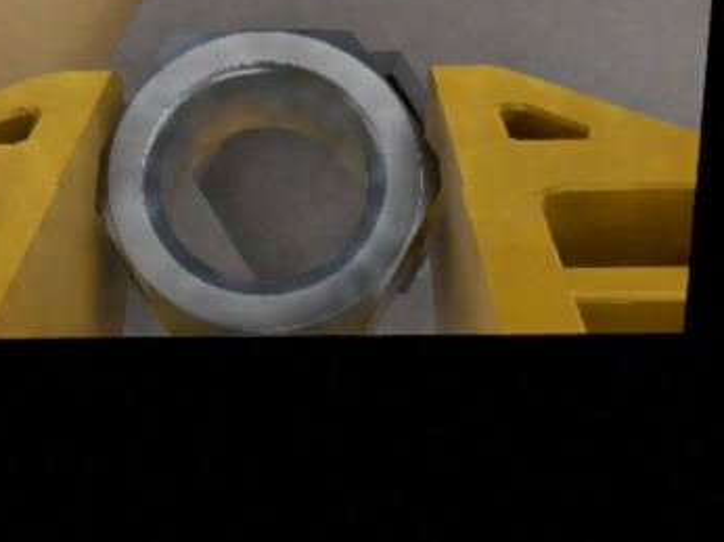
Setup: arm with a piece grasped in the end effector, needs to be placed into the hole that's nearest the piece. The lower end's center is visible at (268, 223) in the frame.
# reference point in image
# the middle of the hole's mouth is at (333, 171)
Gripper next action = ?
Tilt the piece's tail end 8° toward the bottom of the picture, pivoting on its lower end. Shift the piece 6 mm right and 9 mm toward the top of the picture. Then slide it straight in.
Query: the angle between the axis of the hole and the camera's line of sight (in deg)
10
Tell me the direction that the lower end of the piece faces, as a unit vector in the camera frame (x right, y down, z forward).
[0.07, 0.28, 0.96]
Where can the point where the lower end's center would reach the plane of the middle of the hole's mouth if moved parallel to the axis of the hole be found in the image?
(271, 267)
